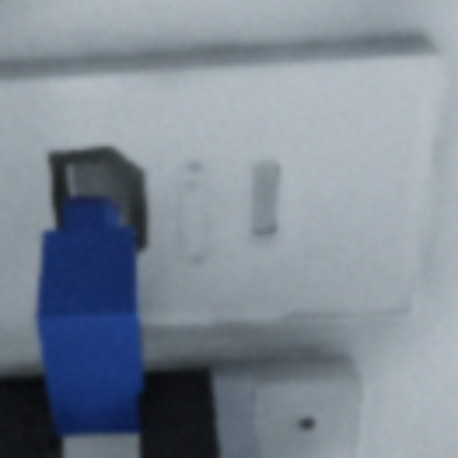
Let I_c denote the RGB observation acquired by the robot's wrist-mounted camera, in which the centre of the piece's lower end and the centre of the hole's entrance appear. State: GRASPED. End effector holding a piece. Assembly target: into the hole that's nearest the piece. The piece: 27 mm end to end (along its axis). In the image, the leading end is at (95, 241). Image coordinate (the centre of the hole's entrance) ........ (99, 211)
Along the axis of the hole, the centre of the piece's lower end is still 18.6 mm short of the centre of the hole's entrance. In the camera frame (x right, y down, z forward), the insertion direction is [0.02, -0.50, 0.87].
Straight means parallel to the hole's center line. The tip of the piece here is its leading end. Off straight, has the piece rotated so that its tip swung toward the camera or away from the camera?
Toward the camera
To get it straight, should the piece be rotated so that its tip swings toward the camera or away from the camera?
Away from the camera
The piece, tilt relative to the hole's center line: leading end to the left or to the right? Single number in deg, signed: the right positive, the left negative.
-0.9
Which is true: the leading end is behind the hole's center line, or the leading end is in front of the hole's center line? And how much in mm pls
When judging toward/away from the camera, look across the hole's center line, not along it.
in front, 6.1 mm
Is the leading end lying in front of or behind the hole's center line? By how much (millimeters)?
in front, 6.1 mm
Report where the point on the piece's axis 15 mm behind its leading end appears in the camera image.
(94, 312)
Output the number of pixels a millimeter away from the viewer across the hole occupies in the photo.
5.0
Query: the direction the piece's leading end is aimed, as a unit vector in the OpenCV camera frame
[0.01, -0.58, 0.81]
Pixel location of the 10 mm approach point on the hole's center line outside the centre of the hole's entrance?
(98, 244)
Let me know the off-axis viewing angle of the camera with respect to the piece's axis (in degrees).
38.8°
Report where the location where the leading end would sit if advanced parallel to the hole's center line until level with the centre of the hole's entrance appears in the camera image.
(97, 180)
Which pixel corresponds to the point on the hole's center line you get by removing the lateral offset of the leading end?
(97, 275)
